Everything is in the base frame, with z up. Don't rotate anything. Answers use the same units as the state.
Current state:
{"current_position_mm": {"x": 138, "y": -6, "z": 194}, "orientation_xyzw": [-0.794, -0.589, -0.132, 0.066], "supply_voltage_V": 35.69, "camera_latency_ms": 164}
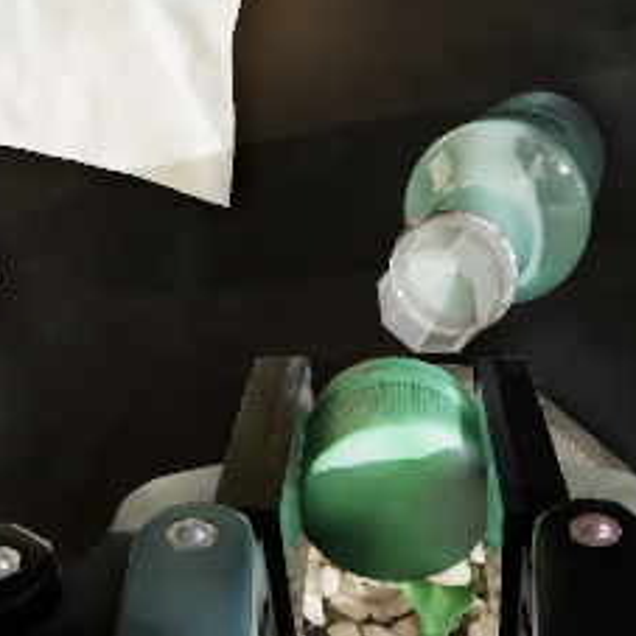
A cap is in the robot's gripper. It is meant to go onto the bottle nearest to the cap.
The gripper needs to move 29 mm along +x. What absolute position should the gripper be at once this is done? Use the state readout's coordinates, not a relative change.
{"x": 167, "y": -6, "z": 194}
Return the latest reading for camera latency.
164 ms
